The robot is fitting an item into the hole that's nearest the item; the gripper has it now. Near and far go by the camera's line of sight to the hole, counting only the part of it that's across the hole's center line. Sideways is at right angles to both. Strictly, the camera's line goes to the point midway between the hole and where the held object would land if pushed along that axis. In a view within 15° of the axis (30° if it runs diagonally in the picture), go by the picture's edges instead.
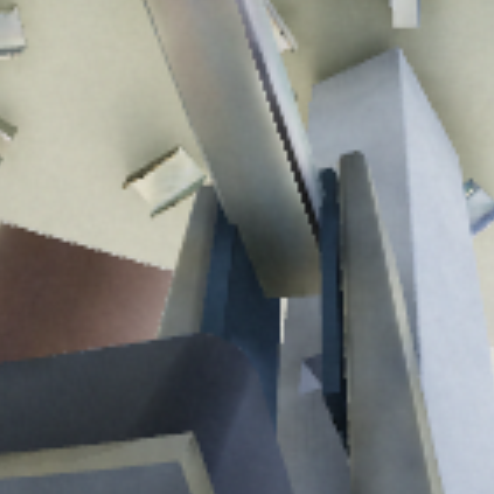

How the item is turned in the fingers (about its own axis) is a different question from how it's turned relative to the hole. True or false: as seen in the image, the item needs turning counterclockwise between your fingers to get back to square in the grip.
True
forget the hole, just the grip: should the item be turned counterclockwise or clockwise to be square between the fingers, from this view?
counterclockwise
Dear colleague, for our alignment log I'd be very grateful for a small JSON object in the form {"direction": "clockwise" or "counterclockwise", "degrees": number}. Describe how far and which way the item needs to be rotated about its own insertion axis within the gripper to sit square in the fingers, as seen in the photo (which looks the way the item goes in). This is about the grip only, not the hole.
{"direction": "counterclockwise", "degrees": 12}
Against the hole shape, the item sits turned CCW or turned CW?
CW
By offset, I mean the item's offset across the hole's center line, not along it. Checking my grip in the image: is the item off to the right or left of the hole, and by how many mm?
Right, 2.7 mm
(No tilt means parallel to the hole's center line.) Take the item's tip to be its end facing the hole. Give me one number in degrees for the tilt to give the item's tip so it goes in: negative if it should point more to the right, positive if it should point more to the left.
-11°
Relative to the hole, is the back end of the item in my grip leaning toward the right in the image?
Yes
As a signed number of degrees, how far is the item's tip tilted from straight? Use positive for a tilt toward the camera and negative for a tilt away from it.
-8°
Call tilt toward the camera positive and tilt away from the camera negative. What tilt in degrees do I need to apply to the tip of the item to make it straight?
+8°
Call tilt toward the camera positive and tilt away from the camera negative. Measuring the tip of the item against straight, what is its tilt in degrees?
-8°
